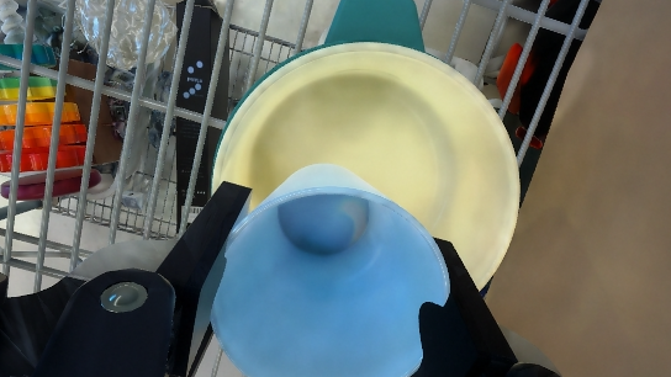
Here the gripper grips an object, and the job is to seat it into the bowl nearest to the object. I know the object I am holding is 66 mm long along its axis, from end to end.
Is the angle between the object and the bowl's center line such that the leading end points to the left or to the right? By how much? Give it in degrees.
0°
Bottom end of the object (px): x=323, y=210
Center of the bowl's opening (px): x=366, y=208
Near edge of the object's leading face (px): x=310, y=164
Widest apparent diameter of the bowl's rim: 297 px
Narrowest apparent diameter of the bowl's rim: 286 px
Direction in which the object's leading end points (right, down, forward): [-0.01, -0.22, 0.97]
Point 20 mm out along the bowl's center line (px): x=374, y=224
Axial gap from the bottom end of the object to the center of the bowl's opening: 2 mm
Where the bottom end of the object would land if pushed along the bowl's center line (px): x=323, y=209
